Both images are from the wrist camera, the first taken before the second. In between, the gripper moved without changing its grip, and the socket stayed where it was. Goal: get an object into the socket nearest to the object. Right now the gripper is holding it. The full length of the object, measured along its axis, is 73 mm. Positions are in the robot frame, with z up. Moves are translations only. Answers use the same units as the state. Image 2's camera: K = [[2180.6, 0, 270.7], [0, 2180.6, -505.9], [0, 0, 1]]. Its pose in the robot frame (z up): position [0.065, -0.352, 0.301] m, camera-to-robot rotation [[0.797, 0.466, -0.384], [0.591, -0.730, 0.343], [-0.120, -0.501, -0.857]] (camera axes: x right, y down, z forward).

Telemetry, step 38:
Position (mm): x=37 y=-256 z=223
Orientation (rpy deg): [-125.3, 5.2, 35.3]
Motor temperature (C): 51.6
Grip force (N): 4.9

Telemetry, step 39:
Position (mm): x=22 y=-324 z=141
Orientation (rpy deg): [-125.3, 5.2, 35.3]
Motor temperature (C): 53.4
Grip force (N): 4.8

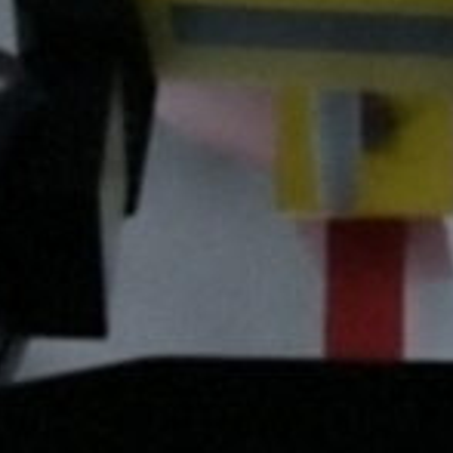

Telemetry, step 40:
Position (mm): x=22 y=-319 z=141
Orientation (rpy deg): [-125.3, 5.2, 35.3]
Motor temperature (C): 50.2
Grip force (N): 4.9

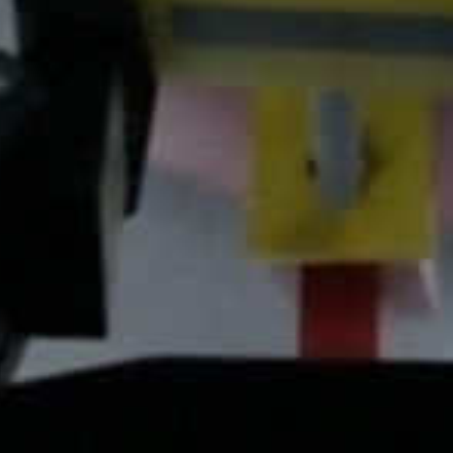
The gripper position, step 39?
x=22 y=-324 z=141
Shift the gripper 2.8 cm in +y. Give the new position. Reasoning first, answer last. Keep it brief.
Now at x=22 y=-319 z=141
Move by x=0 y=28 z=0
x: 22 + 0 = 22
y: -319 + 28 = -291
z: 141 + 0 = 141
Answer: x=22 y=-291 z=141
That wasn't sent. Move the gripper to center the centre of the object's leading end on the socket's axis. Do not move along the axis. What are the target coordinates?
x=19 y=-315 z=141
